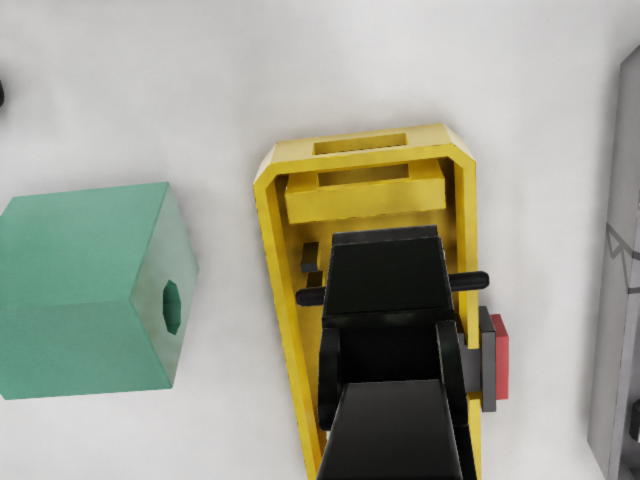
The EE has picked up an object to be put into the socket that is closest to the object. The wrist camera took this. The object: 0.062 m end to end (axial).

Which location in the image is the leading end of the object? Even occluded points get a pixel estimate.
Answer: [296, 298]
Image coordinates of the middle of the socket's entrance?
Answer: [172, 307]
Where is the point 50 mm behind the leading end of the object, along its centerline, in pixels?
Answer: [450, 283]
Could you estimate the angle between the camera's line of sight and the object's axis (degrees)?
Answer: 82°
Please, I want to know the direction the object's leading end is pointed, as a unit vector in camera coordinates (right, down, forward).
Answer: [-0.99, 0.11, 0.09]
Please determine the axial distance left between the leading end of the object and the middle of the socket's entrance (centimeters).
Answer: 4.26 cm
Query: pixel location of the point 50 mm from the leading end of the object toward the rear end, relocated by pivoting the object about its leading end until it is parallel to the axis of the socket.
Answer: [450, 285]
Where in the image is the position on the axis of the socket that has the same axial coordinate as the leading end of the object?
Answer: [297, 297]
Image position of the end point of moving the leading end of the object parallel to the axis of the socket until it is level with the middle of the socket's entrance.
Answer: [169, 308]
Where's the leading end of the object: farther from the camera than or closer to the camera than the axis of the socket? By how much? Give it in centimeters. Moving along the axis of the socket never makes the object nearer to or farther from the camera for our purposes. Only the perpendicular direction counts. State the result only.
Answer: closer, 0.24 cm
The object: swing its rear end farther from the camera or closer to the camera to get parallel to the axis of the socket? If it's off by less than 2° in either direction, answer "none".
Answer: none
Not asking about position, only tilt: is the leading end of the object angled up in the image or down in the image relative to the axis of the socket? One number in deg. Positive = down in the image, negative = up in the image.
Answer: 1
